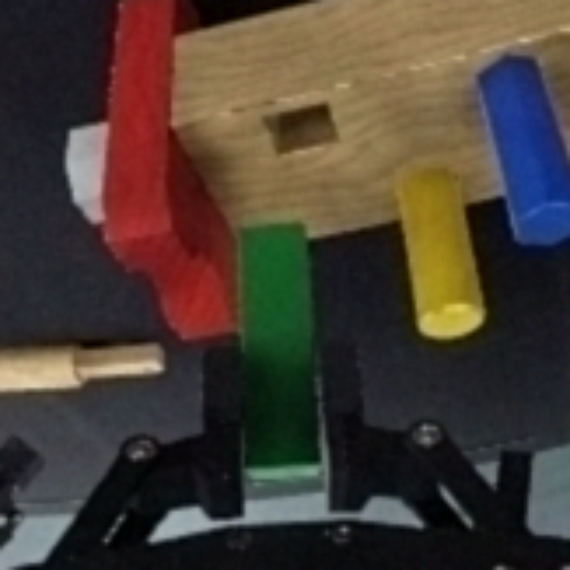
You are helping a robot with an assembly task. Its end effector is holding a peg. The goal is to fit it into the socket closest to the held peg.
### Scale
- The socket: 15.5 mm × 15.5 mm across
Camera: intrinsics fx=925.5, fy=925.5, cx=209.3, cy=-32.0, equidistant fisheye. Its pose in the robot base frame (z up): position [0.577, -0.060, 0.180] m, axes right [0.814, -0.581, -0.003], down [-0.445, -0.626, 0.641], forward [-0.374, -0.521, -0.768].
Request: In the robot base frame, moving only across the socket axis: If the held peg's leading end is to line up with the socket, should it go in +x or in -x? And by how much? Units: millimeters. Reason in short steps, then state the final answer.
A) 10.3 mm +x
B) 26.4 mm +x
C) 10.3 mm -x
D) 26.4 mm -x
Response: Move right ≈ 8.6 mm, along [0.87, -0.49, 0.00]
Move away from the camera ≈ -5.7 mm, along [-0.49, -0.87, 0.00]
x: 8.6 × 0.87 + -5.7 × -0.49 = 10.3 mm
So: A
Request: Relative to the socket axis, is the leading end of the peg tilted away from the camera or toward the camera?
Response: Toward
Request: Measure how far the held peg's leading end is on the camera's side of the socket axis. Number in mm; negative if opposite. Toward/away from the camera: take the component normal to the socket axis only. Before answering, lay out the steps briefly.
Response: Leading end at [272, 235], socket at [303, 130]
Gap along the axis ≈ 25.2 mm
Pushed straight in, it lands at [268, 148]
Its miss has a component of 15.2 px away from the camera
Scale that way ≈ 2.64 px/mm
Offset = 15.2 / 2.64 = 5.8 mm
So: -5.8
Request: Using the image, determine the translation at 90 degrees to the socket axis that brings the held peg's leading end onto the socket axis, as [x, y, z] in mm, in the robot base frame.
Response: [10.3, 0.7, 0.0]
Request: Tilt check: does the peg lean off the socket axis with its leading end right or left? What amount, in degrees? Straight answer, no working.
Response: 0 deg
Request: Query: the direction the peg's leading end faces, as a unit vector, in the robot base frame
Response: [0.09, 0.17, -0.98]
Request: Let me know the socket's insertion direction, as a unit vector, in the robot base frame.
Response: [0.00, 0.00, -1.00]
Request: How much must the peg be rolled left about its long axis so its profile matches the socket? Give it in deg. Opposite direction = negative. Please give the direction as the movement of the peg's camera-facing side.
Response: 13
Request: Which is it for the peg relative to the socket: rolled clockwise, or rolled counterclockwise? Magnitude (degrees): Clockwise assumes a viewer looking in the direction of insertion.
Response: Clockwise, 13 deg
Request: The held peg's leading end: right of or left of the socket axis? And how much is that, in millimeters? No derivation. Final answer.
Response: Left, 8.6 mm
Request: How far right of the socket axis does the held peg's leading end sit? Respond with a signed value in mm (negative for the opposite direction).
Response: -8.6
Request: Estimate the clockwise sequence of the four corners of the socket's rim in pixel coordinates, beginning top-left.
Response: [262, 117], [327, 102], [342, 142], [280, 156]
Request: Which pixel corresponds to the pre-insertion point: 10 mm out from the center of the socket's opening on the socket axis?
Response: [305, 163]
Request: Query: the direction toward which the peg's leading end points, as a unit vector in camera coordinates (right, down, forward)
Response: [-0.02, -0.78, 0.63]
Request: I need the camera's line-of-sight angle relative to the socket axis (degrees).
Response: 50 deg
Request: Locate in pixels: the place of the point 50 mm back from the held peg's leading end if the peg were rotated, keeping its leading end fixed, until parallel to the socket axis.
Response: [281, 443]
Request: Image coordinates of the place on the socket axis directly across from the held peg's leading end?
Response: [310, 217]
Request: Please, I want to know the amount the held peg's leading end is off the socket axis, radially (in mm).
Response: 10.4 mm
